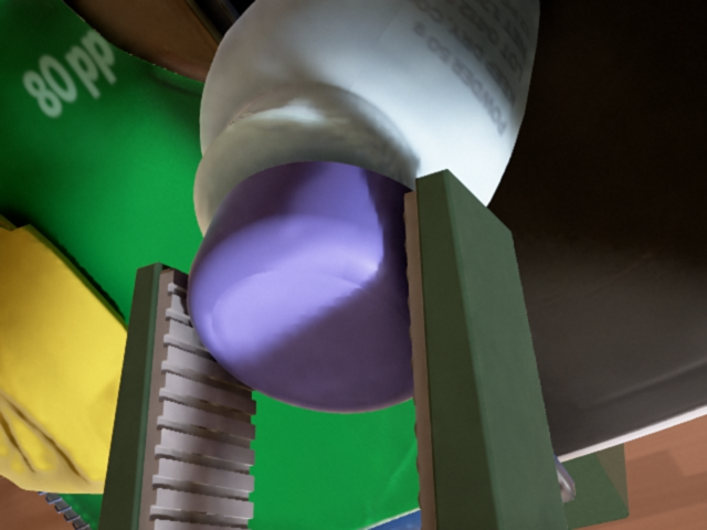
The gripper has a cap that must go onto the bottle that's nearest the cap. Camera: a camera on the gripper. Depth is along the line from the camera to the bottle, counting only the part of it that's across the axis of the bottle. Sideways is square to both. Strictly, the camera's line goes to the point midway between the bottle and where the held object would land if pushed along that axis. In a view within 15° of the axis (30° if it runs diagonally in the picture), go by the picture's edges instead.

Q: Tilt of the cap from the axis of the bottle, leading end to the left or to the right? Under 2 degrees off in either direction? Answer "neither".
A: left
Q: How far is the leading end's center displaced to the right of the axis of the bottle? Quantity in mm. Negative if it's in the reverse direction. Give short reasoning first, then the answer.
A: Leading end at [336, 263], bottle at [296, 217]
Gap along the axis ≈ 7.3 mm
Pushed straight on, it lands at [346, 241]
Its miss has a component of 55.7 px to the right
Scale that way ≈ 5.85 px/mm
Offset = 55.7 / 5.85 = 9.5 mm
Answer: +9.5
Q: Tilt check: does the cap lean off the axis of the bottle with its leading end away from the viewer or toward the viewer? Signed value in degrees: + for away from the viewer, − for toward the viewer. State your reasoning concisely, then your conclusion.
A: If it were straight, the cap would be seen about 34° from end-on
It's seen about 46° from end-on
Its tail end leans 46 - 34 = 12° away from the viewer, so its leading end points toward the viewer
Answer: -12
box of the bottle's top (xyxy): [193, 111, 405, 309]
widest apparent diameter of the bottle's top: 222 px
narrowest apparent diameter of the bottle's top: 184 px
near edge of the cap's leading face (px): [393, 177]
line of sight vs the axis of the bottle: 33 degrees
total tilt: 14 degrees
